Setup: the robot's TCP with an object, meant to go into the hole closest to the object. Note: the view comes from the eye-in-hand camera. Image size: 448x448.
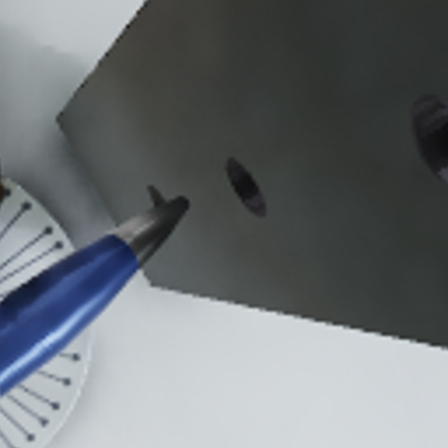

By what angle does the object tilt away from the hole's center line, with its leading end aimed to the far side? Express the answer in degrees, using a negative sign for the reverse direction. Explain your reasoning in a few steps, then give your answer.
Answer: If it were straight, the object would be seen about 75° from end-on
It's seen about 55° from end-on
Its rear end leans 75 - 55 = 20° to the near side, so its leading end points to the far side
Answer: 20

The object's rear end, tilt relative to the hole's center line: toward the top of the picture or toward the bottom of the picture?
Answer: down

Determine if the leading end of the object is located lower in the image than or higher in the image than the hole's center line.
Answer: higher
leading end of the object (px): [184, 202]
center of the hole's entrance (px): [245, 188]
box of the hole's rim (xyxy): [228, 162, 264, 214]
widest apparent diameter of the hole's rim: 60 px
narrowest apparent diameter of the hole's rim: 20 px
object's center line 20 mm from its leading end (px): [97, 272]
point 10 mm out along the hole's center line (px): [191, 219]
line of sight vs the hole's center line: 72°
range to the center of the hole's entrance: 13.9 cm
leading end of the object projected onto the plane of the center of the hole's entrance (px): [234, 173]
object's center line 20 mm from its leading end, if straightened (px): [75, 264]
